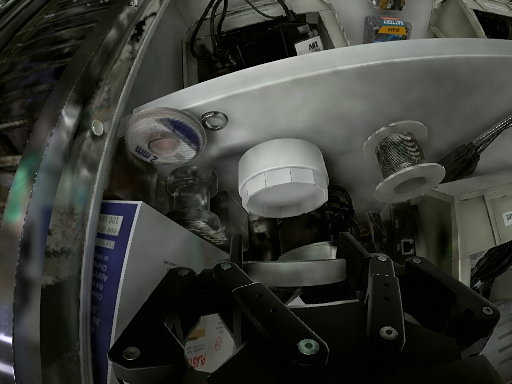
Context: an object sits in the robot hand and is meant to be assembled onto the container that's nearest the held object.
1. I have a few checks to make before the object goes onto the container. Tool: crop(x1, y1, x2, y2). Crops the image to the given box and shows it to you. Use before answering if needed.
crop(200, 150, 350, 300)
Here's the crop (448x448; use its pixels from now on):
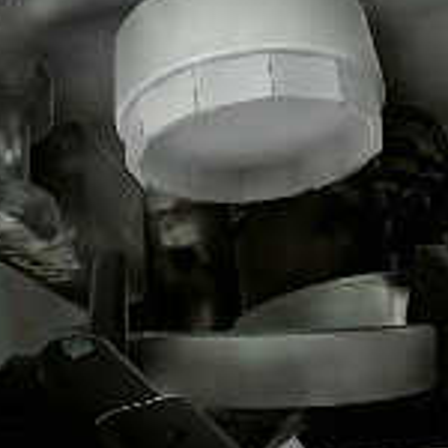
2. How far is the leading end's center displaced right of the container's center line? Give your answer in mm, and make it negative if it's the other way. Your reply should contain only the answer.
0
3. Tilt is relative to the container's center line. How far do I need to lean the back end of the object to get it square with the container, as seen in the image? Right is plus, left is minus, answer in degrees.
5°
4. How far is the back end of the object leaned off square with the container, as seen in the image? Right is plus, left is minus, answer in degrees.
-5°
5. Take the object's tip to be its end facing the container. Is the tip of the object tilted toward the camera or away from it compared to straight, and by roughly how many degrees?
Toward the camera, 12°
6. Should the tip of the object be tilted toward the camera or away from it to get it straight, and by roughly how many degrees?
Away from the camera, 12°
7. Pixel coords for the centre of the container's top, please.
(257, 158)
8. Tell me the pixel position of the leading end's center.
(277, 330)
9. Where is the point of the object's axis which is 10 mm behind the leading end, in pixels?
(278, 379)
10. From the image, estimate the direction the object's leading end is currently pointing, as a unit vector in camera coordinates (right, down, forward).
[-0.01, -0.97, 0.24]
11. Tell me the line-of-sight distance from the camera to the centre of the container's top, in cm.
17.0 cm
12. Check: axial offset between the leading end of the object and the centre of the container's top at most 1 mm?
No
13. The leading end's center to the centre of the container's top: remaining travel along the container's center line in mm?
39 mm
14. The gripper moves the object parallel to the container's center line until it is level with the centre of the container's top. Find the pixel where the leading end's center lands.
(256, 157)
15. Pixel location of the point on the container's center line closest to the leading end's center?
(279, 330)
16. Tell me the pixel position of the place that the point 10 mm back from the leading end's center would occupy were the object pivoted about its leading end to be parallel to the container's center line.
(283, 378)
